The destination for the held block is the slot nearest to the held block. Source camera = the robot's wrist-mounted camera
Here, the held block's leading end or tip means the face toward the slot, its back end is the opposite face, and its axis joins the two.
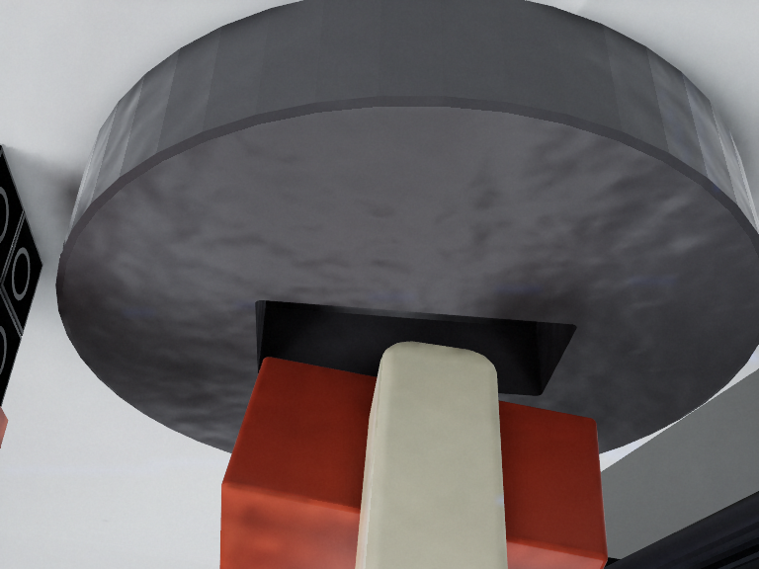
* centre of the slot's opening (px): (409, 351)
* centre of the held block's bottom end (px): (418, 438)
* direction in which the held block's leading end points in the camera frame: [0.13, -0.62, 0.78]
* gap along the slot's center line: 19.5 mm
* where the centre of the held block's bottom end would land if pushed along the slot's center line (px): (418, 347)

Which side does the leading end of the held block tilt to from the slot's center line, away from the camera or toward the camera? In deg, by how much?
away, 17°

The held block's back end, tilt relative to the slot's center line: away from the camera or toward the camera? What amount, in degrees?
toward, 17°

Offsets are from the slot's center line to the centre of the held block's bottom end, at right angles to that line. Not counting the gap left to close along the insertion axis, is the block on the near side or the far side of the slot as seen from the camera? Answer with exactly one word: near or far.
near

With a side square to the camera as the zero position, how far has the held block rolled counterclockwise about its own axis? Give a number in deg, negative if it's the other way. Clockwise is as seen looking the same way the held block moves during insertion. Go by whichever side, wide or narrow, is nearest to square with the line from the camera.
-5

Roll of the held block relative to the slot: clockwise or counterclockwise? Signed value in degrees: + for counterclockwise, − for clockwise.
-1

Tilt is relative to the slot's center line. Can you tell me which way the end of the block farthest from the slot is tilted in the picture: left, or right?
Left
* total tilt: 18°
